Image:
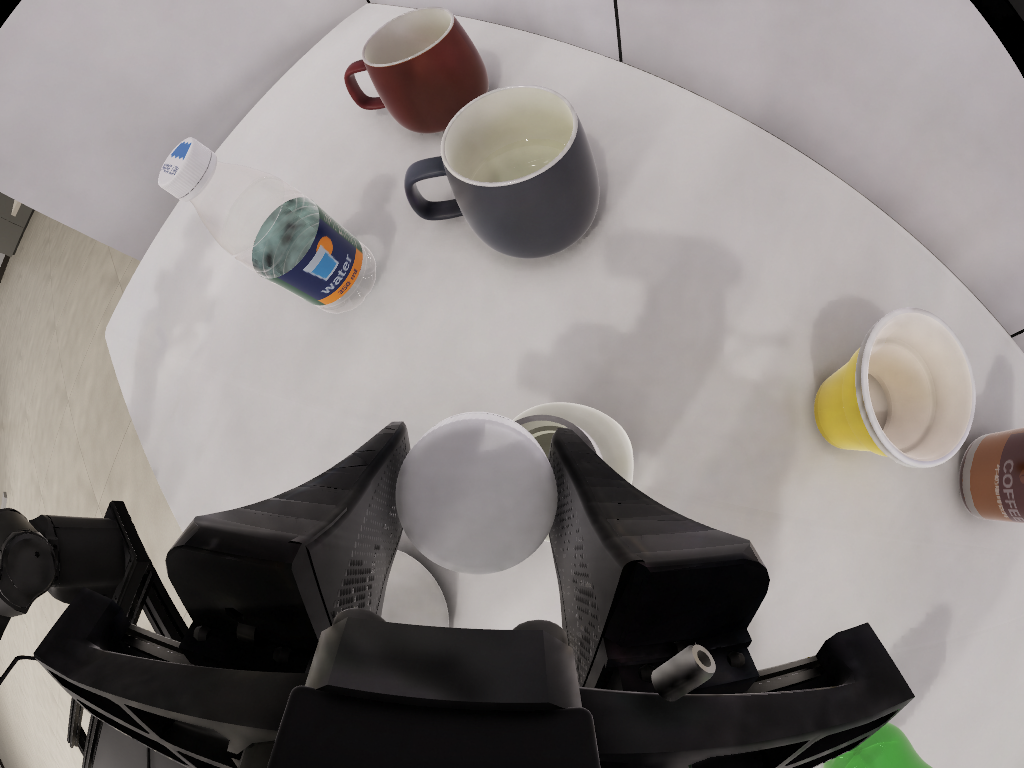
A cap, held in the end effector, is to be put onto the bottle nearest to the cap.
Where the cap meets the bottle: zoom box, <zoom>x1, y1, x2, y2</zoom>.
<zoom>410, 350, 730, 670</zoom>
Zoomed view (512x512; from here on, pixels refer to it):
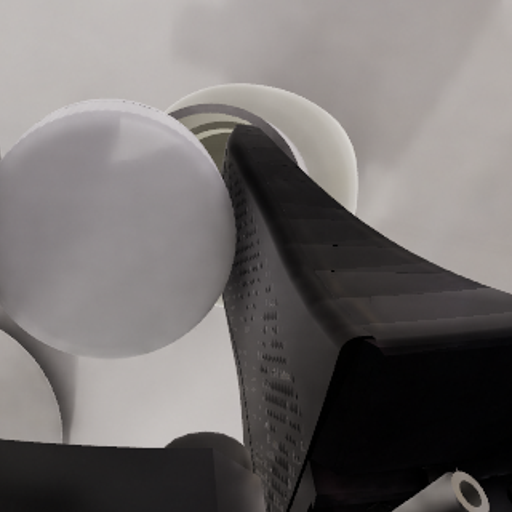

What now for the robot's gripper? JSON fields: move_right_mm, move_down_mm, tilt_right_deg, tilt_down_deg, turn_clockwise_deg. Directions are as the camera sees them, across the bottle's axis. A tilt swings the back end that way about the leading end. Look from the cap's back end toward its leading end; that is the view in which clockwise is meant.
{"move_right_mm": 15.3, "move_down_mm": -2.7, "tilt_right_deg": -17, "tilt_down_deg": -12, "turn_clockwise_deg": 0}
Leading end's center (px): [108, 214]
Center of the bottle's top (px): [208, 198]
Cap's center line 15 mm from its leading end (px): [106, 238]
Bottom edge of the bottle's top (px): [208, 293]
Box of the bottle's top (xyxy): [117, 103, 304, 292]
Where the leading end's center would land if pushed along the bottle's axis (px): [124, 213]
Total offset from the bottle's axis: 15.5 mm
